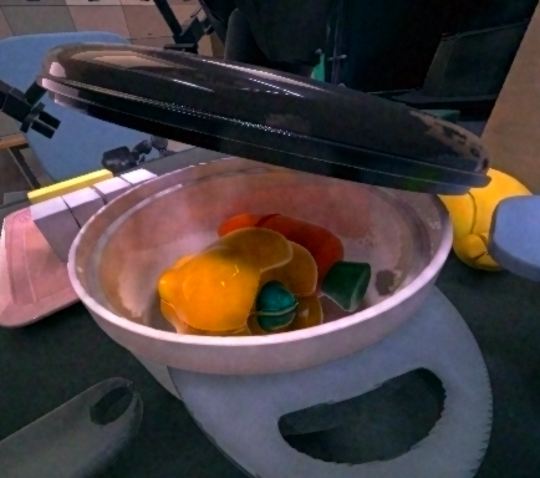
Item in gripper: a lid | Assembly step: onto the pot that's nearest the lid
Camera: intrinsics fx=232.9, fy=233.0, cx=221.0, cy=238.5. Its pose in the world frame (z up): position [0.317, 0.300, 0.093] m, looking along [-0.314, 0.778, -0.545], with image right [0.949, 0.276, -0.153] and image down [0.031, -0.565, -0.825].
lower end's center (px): (254, 133)
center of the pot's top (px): (238, 196)
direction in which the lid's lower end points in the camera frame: [-0.20, 0.86, 0.48]
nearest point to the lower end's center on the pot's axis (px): (231, 139)
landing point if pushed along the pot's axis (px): (258, 189)
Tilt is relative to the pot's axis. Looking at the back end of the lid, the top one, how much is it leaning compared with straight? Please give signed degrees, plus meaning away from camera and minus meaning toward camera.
+6°
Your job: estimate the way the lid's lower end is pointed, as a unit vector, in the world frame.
[-0.31, -0.17, -0.94]
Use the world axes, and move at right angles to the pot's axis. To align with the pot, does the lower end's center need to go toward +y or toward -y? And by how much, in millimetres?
6 mm -y
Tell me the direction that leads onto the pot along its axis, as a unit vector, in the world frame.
[0.00, 0.00, -1.00]
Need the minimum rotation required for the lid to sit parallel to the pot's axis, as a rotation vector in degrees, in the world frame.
[10, -18, 0]
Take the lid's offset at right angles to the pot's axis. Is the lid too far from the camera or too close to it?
Too far from the camera, by 4 mm.
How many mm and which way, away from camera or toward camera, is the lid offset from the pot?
4 mm away from the camera.
